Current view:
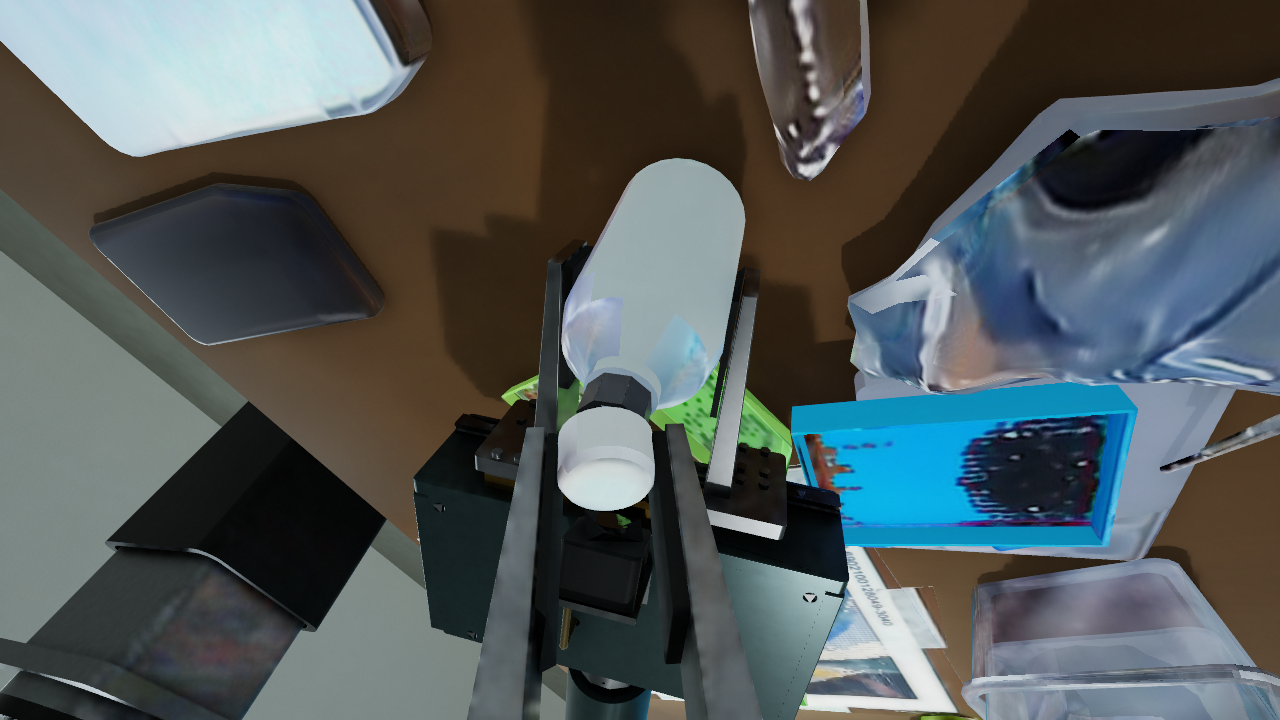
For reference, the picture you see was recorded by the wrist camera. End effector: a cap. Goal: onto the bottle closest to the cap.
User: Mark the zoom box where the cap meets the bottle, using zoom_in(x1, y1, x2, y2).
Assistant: zoom_in(520, 350, 680, 510)
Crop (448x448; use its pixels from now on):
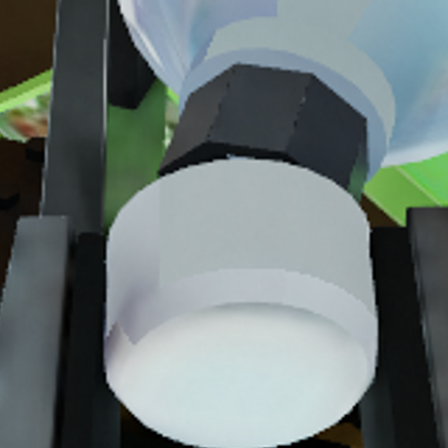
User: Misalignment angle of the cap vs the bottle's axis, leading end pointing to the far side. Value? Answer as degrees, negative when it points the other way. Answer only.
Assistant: 6
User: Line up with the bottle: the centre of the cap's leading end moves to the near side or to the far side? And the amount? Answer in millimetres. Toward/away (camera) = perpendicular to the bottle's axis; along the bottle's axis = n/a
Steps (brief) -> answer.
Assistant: Leading end at (240,250), bottle at (251,210)
Gap along the axis ≈ 3.4 mm
Pushed straight on, it lands at (250,219)
Its miss has a component of 8.5 px to the far side
Scale that way ≈ 7.35 px/mm
Offset = 8.5 / 7.35 = 1.2 mm
Answer: Near side, 1.2 mm
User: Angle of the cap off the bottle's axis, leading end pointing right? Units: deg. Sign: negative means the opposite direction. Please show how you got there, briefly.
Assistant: Leading end at (240,250)
10 mm back along its center line: (243,348)
If it were straight, that would be at (205,347)
The difference has a component of 36.4 px right
At about 12.75 px/mm, that's 36.4 / 12.75 = 2.9 mm
Its back end leans asin(2.9 / 10) = 17° that way, so its leading end points left
Answer: -17
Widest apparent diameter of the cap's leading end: 263 px
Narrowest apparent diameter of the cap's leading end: 171 px
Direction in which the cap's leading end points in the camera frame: [-0.08, -0.67, 0.74]
